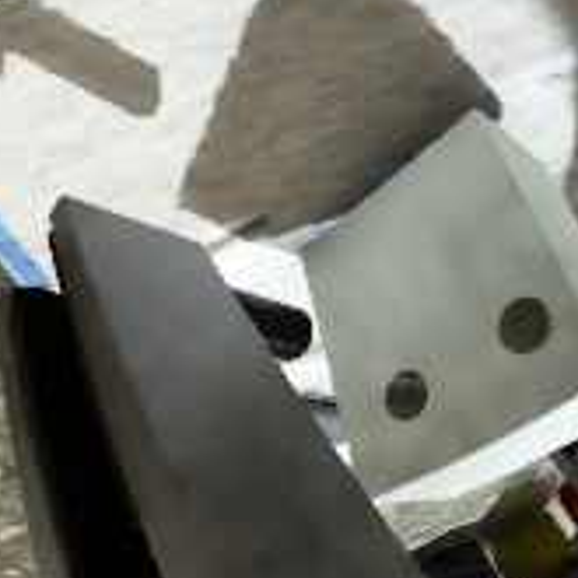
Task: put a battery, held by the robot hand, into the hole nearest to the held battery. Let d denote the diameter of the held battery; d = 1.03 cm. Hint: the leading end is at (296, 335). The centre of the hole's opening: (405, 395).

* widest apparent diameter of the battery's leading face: 54 px
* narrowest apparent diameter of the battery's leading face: 37 px
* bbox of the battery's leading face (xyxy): [277, 309, 316, 362]
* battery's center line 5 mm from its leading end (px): (276, 330)
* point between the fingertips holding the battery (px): (99, 279)
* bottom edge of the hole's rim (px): (399, 421)
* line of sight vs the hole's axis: 37°
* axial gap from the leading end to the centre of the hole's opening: 31.3 mm
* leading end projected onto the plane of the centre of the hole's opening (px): (397, 359)
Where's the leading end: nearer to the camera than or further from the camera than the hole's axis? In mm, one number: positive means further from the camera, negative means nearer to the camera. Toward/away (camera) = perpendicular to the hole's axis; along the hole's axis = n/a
4.4
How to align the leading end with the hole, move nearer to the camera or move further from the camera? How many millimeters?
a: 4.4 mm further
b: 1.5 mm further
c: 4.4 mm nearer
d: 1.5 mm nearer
c
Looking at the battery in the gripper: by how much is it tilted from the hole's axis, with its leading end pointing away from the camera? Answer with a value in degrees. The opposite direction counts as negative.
0
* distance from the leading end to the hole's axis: 8.7 mm
